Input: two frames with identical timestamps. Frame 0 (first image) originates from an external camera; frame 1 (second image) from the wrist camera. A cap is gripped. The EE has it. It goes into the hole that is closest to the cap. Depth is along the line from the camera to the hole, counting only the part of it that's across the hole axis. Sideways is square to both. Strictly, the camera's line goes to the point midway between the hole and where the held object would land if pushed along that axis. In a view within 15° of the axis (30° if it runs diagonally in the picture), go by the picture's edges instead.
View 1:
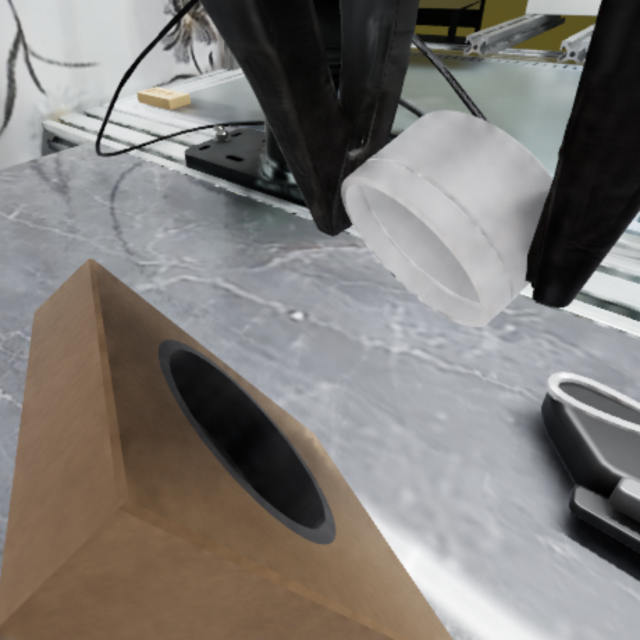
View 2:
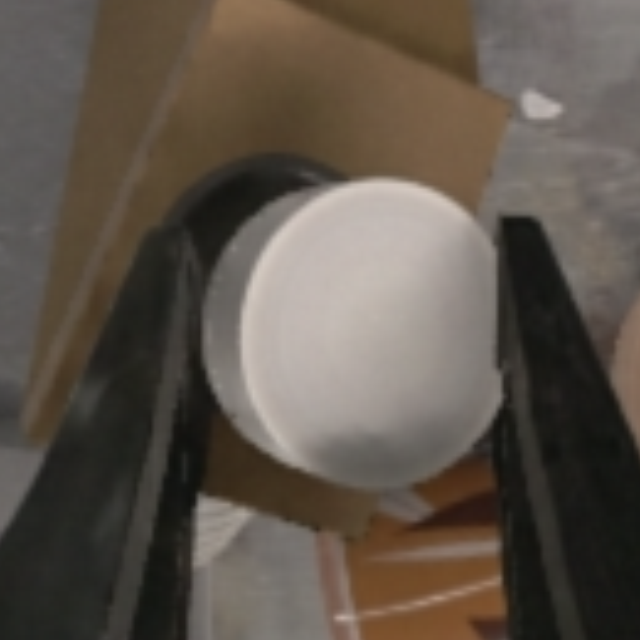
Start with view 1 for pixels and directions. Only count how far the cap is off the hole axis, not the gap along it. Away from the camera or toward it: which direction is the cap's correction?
Toward the camera.
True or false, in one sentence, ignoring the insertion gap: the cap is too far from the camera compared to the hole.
True, it is too far from the camera.
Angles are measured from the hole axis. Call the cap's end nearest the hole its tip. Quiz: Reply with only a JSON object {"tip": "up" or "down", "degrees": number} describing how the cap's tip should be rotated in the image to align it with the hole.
{"tip": "down", "degrees": 3}
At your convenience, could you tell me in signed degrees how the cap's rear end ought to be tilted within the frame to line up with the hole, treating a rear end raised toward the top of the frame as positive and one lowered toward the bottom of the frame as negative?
+3°
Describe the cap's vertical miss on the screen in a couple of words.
Too far up
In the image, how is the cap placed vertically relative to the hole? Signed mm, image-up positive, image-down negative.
+1.9 mm
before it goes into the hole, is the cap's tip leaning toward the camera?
yes
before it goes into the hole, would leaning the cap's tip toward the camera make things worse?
yes
